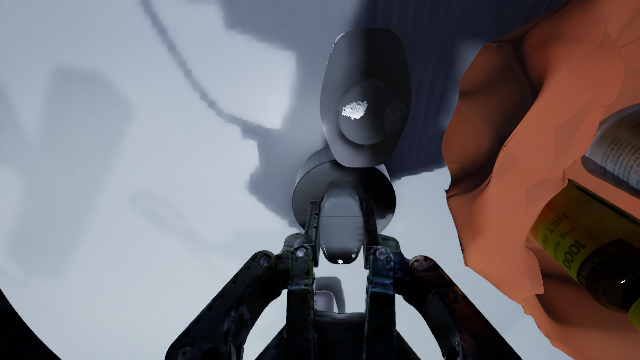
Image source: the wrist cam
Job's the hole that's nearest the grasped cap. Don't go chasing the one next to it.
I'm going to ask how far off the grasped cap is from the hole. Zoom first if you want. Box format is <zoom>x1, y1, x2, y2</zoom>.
<zoom>290, 150, 400, 260</zoom>
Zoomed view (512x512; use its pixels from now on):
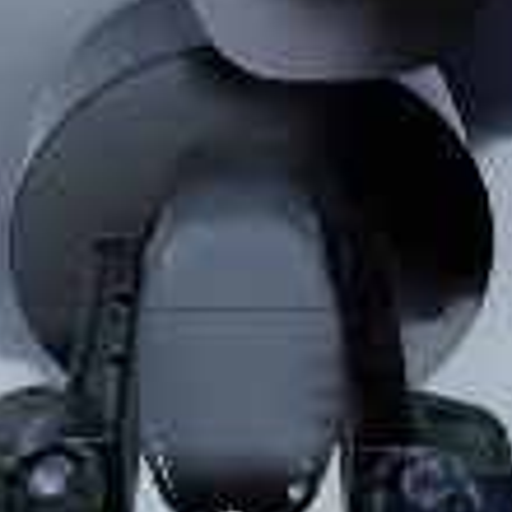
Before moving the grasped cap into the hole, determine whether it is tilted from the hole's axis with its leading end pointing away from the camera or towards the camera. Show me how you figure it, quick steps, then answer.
If it were straight, the grasped cap would be seen about 37° from end-on
It's seen about 21° from end-on
Its rear end leans 37 - 21 = 16° towards the camera, so its leading end points away from the camera
Final answer: away
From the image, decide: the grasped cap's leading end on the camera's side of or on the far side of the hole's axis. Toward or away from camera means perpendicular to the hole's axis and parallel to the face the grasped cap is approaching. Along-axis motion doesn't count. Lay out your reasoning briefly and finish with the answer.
Leading end at x=236, y=321, hole at x=248, y=264
Gap along the axis ≈ 9.7 mm
Pushed straight in, it lands at x=235, y=284
Its miss has a component of 19.2 px away from the camera
Scale that way ≈ 5.2 px/mm
Offset = 19.2 / 5.2 = 3.7 mm
Final answer: far side
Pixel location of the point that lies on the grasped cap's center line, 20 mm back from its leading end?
x=238, y=373
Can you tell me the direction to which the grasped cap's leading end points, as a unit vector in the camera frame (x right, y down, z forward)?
[0.07, -0.21, 0.98]
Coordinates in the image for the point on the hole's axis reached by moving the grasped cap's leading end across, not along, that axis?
x=250, y=301
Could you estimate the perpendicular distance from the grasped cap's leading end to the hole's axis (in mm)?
4.3 mm
